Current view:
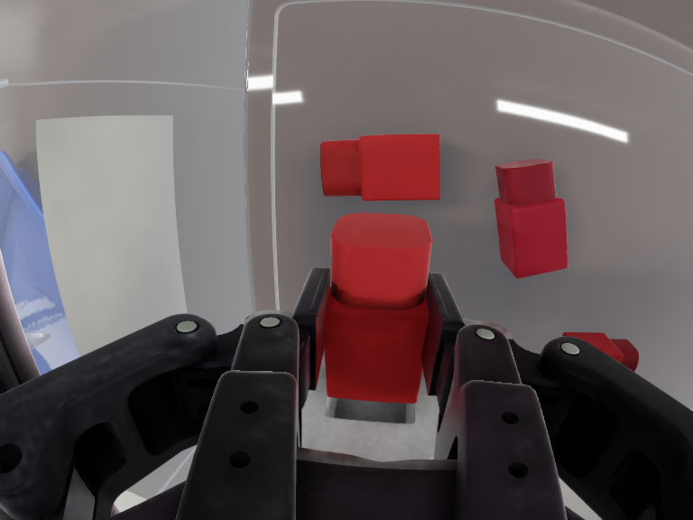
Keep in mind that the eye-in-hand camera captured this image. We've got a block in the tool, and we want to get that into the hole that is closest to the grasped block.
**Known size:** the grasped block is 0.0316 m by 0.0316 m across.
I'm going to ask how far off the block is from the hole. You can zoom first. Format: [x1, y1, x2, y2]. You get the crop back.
[190, 150, 540, 500]
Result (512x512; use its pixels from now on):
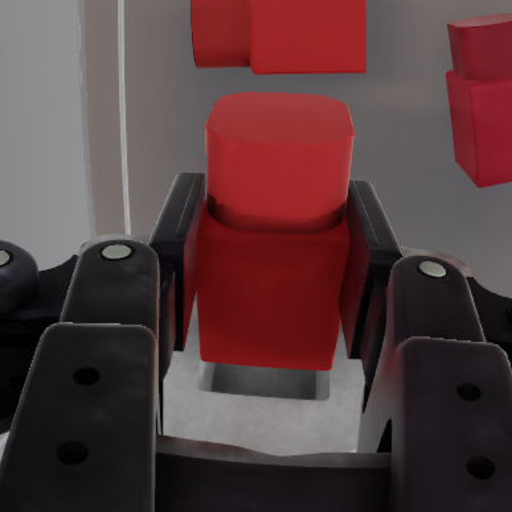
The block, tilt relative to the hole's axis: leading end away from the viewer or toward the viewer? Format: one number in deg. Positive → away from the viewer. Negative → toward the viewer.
-13
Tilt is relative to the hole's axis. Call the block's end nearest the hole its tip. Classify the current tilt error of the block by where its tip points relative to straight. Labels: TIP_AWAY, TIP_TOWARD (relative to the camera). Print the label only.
TIP_TOWARD
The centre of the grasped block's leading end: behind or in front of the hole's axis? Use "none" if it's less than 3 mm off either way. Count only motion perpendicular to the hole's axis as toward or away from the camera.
none
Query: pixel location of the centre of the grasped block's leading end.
(269, 322)
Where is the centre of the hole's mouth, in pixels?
(267, 341)
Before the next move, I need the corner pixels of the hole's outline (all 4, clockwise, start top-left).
(214, 287), (330, 295), (329, 400), (195, 390)
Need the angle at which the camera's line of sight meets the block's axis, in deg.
46 degrees
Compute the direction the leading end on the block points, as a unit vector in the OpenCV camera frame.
[0.00, 0.90, 0.44]
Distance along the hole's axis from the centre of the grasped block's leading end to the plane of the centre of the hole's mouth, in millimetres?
9 mm
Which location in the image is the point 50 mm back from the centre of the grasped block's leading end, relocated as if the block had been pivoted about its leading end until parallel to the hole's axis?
(279, 176)
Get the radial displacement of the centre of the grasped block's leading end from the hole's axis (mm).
1 mm
